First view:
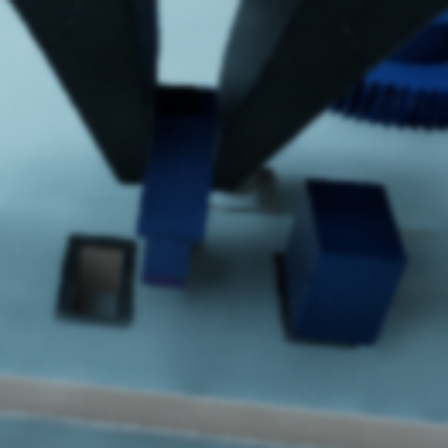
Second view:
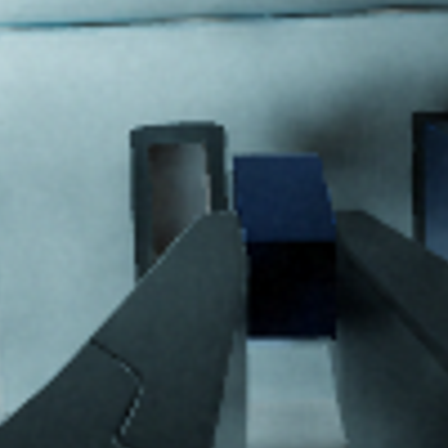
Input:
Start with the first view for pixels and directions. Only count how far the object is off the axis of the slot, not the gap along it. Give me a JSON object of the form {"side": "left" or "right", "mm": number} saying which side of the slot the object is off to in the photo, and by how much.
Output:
{"side": "right", "mm": 10.2}
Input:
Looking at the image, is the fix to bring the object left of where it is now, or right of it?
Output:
The fix is to bring it left.
